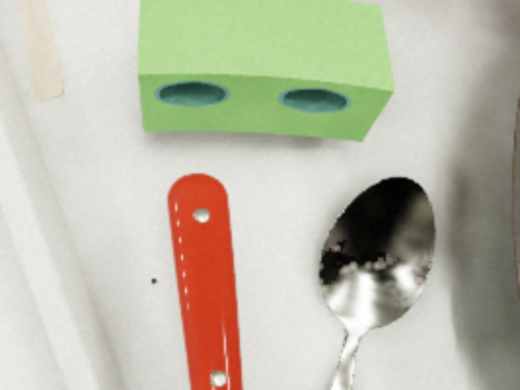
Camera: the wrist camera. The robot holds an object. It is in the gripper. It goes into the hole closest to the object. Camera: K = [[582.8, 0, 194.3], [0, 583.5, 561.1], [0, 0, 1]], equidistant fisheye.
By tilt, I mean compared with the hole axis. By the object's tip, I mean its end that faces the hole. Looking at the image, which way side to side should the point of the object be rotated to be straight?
Right

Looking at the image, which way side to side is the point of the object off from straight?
Left

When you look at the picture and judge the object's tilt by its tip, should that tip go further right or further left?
The tip should go further right.

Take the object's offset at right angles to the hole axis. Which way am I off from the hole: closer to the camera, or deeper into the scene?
Deeper into the scene.

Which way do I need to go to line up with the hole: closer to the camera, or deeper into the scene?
Closer to the camera.
